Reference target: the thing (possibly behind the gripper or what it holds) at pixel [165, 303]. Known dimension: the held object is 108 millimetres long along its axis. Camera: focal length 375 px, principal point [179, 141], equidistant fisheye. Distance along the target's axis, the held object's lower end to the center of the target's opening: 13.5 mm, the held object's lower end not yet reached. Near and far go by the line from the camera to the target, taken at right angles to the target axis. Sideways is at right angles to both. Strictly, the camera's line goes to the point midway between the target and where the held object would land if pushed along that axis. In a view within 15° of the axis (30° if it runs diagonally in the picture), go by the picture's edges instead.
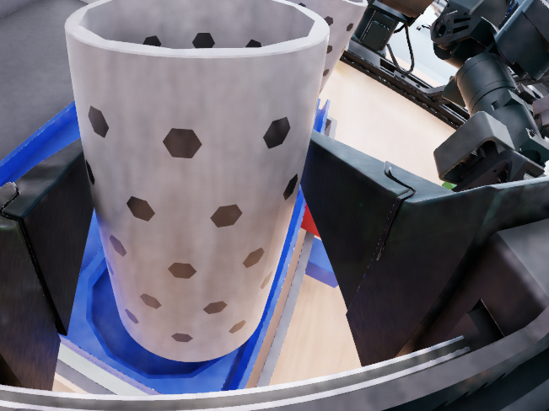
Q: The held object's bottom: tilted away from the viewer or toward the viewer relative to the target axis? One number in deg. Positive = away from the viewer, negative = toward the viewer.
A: -2
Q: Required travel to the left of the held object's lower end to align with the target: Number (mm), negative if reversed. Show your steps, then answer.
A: Bottom at [190, 296], target at [165, 303]
Gap along the axis ≈ 13.5 mm
Pushed straight in, it lands at [182, 307]
Its miss has a component of 16.3 px to the right
Scale that way ≈ 2.35 px/mm
Offset = 16.3 / 2.35 = 6.9 mm
Answer: +6.9
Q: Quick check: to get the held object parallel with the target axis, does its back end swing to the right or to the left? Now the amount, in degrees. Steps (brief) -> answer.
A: Bottom at [190, 296]
50 mm back along its center line: [193, 205]
If it were straight, that would be at [235, 231]
The difference has a component of 49.8 px to the left
At about 3.37 px/mm, that's 49.8 / 3.37 = 14.8 mm
Its back end leans asin(14.8 / 50) = 17° that way, so its bottom points to the right
Answer: Right, 17 deg
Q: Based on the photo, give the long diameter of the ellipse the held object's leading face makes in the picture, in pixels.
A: 146 px
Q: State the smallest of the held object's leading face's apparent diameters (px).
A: 120 px
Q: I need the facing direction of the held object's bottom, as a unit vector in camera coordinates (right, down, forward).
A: [0.00, 0.83, 0.55]
